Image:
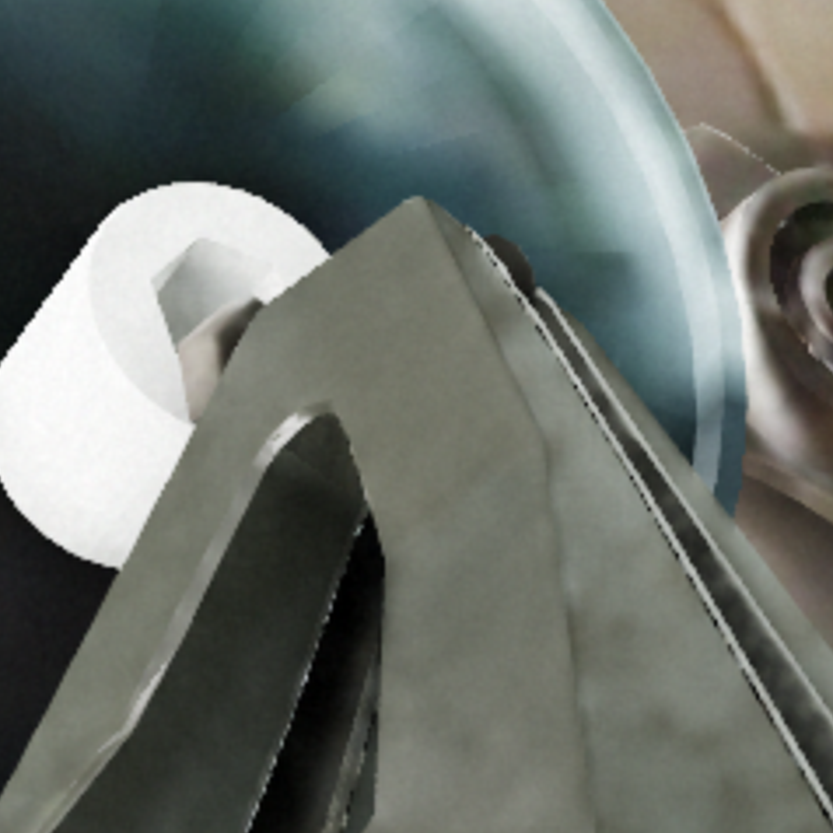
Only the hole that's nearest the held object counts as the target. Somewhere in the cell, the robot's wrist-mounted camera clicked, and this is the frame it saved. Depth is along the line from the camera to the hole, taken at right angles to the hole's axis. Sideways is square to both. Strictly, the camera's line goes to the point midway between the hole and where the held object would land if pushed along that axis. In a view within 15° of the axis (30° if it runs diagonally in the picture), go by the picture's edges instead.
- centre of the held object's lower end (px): (228,383)
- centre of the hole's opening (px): (226,308)
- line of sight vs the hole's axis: 39°
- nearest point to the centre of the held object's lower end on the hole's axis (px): (246,282)
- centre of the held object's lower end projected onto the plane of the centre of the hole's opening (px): (208,408)
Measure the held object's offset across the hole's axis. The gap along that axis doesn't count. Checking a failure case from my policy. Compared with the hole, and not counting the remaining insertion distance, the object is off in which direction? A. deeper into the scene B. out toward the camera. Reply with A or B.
B
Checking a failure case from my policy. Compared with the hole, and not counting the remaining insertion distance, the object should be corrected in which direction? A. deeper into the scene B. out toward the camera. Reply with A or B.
A
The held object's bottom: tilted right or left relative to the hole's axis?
left
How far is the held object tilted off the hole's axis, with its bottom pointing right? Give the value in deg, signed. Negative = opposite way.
-19
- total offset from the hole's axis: 8 mm
